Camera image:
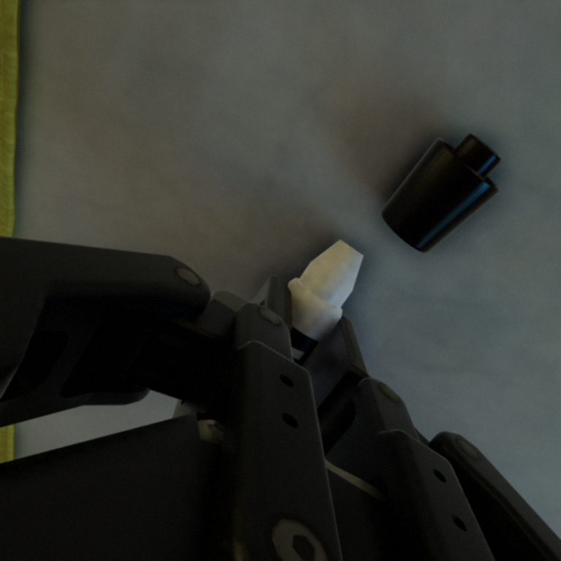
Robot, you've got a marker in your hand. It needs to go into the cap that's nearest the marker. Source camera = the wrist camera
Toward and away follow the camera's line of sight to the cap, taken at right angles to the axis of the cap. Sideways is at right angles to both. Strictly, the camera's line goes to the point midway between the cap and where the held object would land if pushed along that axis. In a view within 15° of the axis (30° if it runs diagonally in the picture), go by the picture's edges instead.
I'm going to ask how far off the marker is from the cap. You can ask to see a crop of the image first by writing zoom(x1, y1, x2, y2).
zoom(270, 90, 510, 330)
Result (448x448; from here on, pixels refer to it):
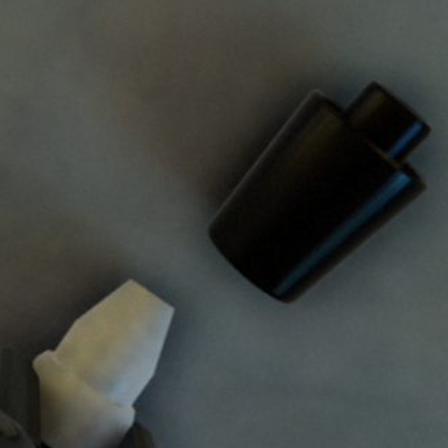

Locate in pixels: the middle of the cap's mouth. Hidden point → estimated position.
[251, 263]

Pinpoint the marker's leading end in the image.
[152, 293]

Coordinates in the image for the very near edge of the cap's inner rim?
[243, 274]

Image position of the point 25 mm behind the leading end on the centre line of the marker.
[58, 426]

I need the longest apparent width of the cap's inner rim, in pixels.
104 px

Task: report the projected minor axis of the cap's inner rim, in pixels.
25 px

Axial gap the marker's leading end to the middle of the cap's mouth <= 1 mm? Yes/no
No

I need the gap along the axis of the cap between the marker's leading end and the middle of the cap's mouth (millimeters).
13.7 mm

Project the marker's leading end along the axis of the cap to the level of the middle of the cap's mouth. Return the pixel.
[213, 226]

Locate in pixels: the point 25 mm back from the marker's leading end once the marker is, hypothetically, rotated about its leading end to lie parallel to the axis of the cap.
[55, 401]

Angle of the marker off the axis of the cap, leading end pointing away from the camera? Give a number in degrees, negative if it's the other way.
19

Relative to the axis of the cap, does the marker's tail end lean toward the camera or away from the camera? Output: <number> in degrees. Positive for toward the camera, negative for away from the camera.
19

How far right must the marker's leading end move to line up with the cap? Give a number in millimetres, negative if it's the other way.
7.5

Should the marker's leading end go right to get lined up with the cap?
Yes

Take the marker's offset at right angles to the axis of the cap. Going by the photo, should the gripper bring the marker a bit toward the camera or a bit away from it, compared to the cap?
A bit toward the camera, 2.0 mm.

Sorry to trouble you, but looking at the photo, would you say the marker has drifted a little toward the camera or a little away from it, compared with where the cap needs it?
away

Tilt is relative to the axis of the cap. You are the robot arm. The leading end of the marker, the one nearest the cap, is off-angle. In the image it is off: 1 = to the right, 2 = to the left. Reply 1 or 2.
2

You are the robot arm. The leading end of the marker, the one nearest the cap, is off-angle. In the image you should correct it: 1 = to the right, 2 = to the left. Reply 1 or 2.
1

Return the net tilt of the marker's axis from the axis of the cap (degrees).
20 degrees
